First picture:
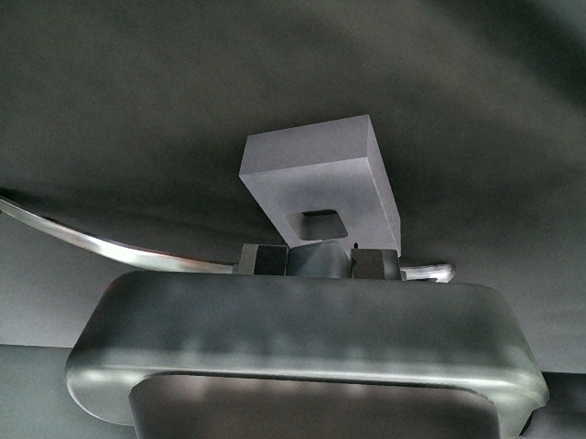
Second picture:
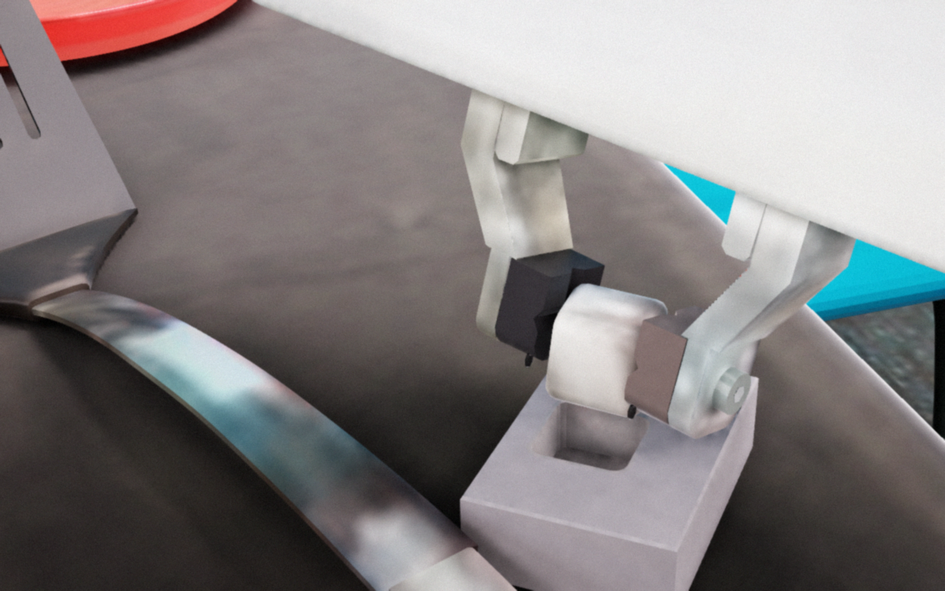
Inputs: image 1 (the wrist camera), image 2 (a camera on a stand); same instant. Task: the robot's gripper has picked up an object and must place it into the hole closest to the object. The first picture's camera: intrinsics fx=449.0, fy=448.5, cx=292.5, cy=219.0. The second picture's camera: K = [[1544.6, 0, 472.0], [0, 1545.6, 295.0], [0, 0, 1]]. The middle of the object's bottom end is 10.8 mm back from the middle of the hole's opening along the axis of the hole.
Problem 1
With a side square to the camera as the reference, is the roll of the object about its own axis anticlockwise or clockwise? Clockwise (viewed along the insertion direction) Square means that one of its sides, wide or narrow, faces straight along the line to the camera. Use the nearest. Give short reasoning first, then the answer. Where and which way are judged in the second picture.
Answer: Across its leading end, its midline runs from (554, 380) to (646, 403)
Square to the camera, that would run from (553, 384) to (647, 399)
So it's rolled about 10° clockwise
=> Clockwise
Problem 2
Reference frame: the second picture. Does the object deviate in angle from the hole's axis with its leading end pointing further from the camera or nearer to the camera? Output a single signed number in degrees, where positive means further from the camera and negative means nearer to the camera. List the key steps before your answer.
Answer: If it were straight, the object would be seen about 57° from end-on
It's seen about 60° from end-on
Its tail end leans 60 - 57 = 3° further from the camera, so its leading end points nearer to the camera
=> -3
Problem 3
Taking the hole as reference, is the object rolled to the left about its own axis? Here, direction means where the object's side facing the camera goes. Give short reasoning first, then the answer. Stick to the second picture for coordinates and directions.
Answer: Across its leading end, its midline runs from (554, 380) to (646, 403)
Matched to the hole, that would run from (555, 379) to (645, 405)
So it's rolled about 4° to the right
=> No
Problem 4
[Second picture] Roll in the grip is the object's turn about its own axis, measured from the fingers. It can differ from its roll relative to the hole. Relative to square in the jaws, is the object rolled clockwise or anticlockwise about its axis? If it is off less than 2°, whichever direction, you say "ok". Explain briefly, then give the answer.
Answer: Across its leading end, its midline runs from (554, 380) to (646, 403)
Square in the fingers, that would run from (563, 373) to (638, 411)
So it's rolled about 22° anticlockwise
=> Anticlockwise
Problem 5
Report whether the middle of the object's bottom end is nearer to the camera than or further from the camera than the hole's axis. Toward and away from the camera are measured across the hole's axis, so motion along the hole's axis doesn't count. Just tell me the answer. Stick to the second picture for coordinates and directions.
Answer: Nearer
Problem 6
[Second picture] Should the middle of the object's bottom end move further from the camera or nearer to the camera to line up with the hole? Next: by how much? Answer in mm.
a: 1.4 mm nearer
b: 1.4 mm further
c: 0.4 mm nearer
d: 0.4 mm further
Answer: b
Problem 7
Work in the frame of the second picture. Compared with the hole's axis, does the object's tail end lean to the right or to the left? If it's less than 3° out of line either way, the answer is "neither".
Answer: Right
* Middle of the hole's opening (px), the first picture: (317, 226)
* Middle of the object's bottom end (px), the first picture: (320, 253)
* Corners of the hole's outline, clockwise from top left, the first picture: (283, 214), (335, 208), (350, 237), (301, 241)
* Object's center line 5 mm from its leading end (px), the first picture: (320, 266)
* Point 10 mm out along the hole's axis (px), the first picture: (314, 250)
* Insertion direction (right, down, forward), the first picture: [0.12, -0.84, 0.53]
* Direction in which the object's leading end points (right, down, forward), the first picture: [0.07, -0.78, 0.62]
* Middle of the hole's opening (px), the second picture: (591, 435)
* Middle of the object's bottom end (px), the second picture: (600, 392)
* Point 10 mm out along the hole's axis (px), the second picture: (592, 391)
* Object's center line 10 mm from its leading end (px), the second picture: (607, 345)
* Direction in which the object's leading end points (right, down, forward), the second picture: [-0.09, 0.88, 0.46]
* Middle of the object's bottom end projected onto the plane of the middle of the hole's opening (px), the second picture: (599, 439)
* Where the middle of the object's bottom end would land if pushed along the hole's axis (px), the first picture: (323, 226)
